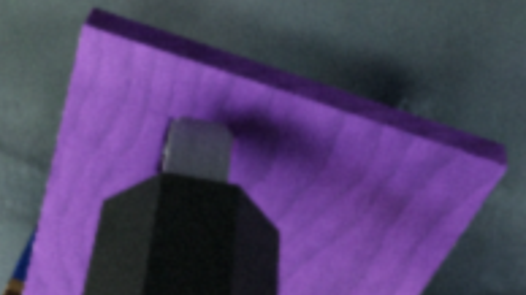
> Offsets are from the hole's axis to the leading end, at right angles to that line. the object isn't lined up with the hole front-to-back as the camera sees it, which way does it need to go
back, away from the camera
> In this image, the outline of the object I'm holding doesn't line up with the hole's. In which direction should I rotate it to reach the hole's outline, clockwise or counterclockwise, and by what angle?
Clockwise, 6°.
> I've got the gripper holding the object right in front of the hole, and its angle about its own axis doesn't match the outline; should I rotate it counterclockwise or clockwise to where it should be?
Rotate it 6° clockwise.
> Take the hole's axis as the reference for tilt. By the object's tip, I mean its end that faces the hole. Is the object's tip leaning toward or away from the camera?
It's leaning toward the camera.
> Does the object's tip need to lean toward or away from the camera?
It needs to lean away from the camera.
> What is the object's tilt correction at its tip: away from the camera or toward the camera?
The tip needs 6° away from the camera.
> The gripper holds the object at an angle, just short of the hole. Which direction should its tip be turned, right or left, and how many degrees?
Right, 6 degrees
